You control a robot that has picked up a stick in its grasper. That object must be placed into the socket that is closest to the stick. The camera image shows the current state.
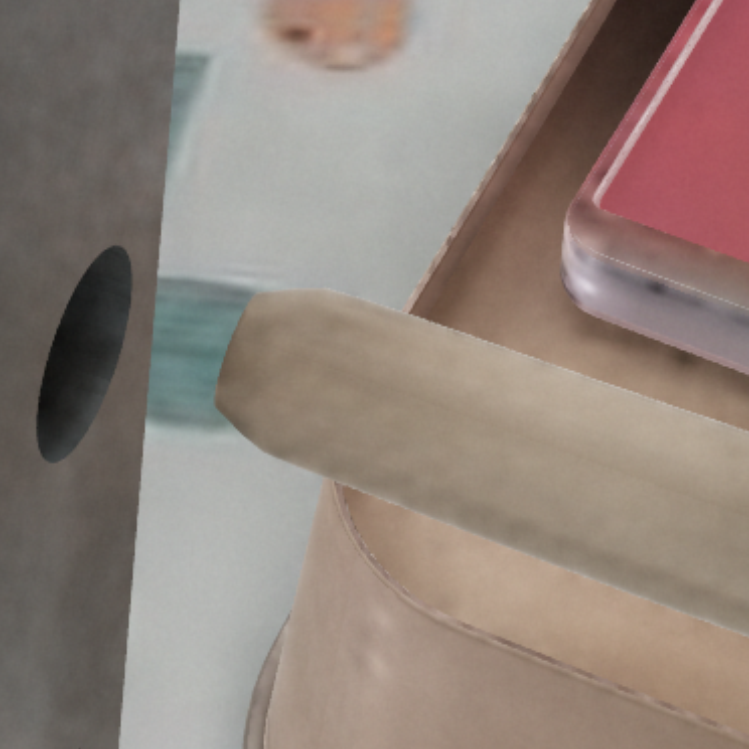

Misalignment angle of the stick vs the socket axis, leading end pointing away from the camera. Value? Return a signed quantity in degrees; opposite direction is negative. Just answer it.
-5
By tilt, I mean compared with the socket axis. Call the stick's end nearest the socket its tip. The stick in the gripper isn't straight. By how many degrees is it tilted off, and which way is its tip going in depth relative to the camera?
5°, tip toward the camera
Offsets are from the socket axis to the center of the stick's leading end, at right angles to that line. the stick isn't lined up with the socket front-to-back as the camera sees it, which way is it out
back, away from the camera
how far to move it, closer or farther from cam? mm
closer, 1.6 mm
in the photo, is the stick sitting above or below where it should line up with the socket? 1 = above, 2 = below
1
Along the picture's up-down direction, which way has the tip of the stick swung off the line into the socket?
Upward
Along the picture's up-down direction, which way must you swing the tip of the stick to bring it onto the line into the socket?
Downward
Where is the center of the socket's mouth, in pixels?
(85, 355)
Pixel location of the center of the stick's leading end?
(237, 350)
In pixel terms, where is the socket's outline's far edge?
(116, 364)
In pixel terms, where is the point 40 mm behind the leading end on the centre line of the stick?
(707, 516)
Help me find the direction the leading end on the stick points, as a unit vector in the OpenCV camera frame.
[-0.90, -0.37, 0.23]
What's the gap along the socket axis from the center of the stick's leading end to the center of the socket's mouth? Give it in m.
0.0120 m
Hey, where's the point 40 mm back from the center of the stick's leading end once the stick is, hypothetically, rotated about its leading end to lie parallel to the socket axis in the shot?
(712, 499)
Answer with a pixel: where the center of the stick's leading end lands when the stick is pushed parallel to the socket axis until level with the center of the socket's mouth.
(106, 309)
